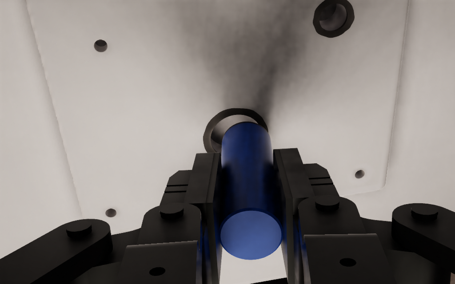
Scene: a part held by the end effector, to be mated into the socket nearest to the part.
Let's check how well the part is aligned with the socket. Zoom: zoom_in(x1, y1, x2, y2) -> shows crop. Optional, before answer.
zoom_in(150, 74, 360, 284)
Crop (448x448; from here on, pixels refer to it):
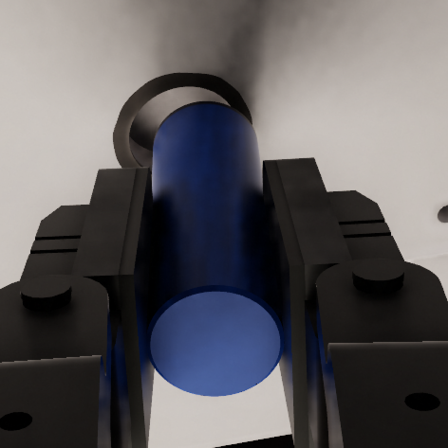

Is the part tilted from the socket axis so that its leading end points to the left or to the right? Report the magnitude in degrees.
Right, 8 deg

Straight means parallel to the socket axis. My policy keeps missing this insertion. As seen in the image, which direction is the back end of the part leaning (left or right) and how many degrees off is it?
Left, 8 degrees

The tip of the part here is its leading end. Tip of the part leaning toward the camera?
No

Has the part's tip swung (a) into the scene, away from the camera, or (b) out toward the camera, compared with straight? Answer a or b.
a
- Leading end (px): (205, 146)
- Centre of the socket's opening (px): (183, 134)
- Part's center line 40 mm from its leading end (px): (212, 299)
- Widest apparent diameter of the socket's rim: 110 px
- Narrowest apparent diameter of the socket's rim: 91 px
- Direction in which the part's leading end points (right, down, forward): [0.01, -0.46, 0.89]
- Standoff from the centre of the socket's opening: 4.6 mm
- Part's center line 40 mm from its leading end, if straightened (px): (271, 318)
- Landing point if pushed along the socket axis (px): (199, 131)
